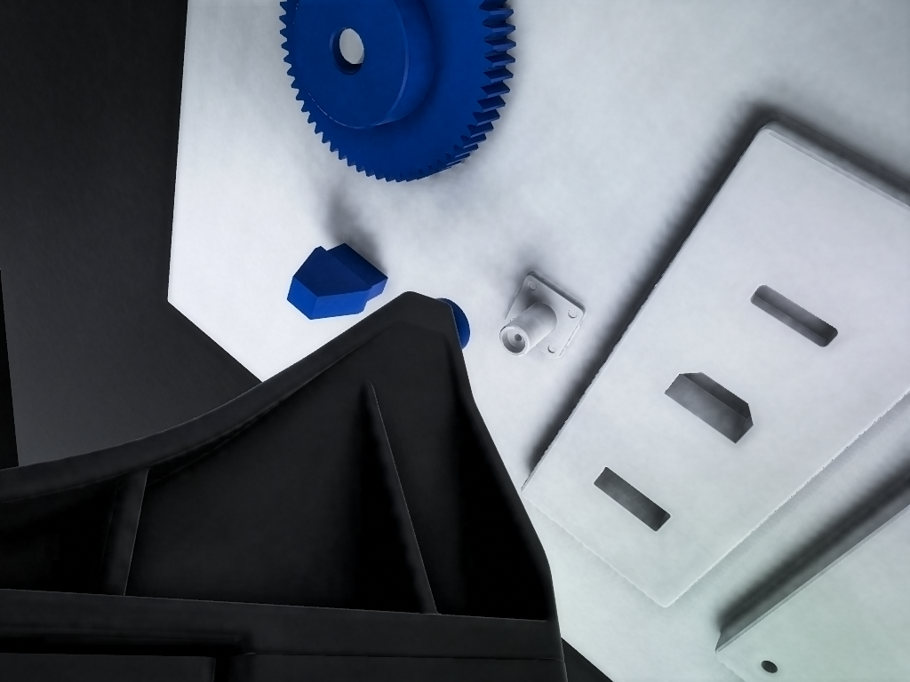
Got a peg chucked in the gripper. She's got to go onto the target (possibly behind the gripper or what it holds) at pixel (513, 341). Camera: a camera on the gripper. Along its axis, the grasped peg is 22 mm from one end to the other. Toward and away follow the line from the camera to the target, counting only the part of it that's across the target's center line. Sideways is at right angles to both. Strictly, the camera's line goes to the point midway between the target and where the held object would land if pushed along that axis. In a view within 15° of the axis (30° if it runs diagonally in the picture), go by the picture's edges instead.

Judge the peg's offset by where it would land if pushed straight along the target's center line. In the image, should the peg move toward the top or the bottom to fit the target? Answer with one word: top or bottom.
bottom
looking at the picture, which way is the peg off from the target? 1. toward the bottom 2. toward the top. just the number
2
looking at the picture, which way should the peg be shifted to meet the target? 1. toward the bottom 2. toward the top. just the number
1
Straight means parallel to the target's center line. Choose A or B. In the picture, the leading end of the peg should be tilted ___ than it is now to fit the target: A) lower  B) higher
B
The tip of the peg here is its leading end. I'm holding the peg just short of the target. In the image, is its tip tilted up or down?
Down
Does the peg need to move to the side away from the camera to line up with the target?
No
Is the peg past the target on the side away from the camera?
Yes
